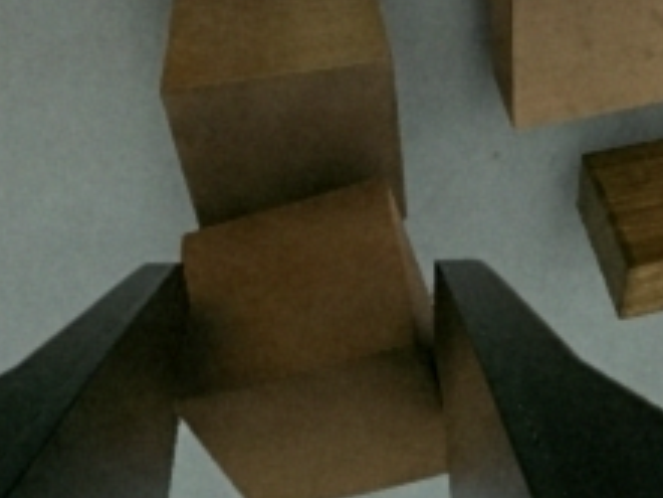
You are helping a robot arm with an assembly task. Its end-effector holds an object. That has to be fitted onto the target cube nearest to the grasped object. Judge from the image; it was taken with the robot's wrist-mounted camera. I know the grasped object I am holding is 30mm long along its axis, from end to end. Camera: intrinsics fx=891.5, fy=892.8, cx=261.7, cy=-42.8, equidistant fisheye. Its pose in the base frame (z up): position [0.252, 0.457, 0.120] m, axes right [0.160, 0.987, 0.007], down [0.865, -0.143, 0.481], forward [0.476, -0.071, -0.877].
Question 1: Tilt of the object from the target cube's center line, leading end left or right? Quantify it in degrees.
Left, 0.8°
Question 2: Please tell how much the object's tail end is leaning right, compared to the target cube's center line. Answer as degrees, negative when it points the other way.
0.8
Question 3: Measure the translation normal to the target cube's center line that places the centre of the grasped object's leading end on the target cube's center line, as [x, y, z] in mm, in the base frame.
[-19.9, -0.5, 0.0]
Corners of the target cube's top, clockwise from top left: (155, 89), (394, 57), (409, 223), (203, 249)
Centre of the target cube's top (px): (291, 162)
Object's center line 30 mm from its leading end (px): (328, 442)
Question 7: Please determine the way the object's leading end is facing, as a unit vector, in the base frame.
[0.07, -0.02, -1.00]
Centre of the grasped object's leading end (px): (314, 274)
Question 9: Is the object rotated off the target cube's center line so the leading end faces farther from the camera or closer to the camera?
Farther
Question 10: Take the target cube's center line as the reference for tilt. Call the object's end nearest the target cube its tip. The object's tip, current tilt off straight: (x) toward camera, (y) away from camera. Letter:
y
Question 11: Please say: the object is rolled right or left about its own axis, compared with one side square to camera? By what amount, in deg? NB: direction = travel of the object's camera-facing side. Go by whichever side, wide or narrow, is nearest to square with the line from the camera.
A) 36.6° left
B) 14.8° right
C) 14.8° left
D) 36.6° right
C
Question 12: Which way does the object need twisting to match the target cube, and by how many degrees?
Clockwise, 11.1°
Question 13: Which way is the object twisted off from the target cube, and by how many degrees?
Counterclockwise, 11.1°
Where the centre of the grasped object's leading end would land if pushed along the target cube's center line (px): (313, 259)
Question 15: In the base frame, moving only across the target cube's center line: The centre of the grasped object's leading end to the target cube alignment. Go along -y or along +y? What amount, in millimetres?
-y, 0.5 mm
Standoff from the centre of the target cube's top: 3.0 mm
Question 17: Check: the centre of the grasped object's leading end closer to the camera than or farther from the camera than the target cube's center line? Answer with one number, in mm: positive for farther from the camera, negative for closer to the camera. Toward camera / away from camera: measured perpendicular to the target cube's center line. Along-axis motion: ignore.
19.8
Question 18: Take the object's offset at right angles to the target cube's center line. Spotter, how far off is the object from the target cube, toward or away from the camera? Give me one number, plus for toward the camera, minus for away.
-19.8 mm
